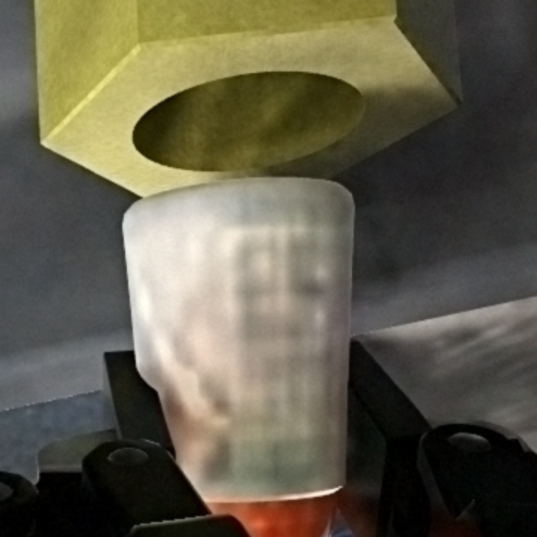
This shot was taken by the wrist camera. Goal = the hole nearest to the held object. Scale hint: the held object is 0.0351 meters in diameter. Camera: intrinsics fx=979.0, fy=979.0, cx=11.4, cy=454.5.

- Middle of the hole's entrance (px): (245, 127)
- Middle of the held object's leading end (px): (234, 197)
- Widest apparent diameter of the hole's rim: 236 px
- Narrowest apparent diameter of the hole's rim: 94 px
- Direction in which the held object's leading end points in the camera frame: [-0.05, -1.00, -0.07]
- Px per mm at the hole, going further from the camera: 2.6
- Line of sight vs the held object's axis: 80 degrees
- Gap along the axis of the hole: 14 mm
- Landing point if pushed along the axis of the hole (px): (229, 113)
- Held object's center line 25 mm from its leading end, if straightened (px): (244, 355)

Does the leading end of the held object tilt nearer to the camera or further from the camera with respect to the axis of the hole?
Nearer

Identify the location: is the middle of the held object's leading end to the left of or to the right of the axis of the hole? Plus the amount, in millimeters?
Left, 2 mm

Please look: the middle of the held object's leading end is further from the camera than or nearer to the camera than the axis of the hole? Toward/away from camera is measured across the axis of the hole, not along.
Nearer

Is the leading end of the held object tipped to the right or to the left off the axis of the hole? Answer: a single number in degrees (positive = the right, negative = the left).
2

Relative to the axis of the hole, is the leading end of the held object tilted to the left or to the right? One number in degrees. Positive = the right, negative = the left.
2
